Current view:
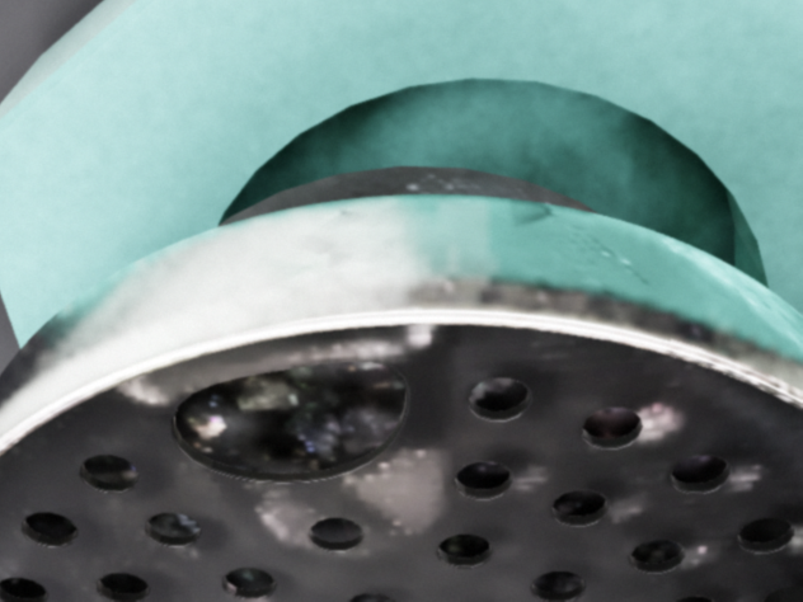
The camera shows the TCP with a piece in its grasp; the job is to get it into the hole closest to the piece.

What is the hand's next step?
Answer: Swing the piece's tail end 9.2° toward the camera, pivoting on its leading end. Move the piece 8 mm right. Then slide it straight in.
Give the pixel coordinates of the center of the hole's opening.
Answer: x=475, y=343
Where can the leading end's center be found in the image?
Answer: x=411, y=390
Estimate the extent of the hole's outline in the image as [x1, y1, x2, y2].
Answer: [195, 78, 768, 552]
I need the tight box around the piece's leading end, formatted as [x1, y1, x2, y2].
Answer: [138, 163, 696, 558]
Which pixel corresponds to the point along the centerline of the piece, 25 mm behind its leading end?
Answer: x=416, y=577
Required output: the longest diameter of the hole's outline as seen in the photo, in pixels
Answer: 575 px
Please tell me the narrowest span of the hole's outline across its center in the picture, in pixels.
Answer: 472 px
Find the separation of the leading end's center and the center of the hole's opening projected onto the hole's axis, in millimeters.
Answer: 8 mm
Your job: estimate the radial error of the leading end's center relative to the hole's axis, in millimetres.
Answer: 8 mm
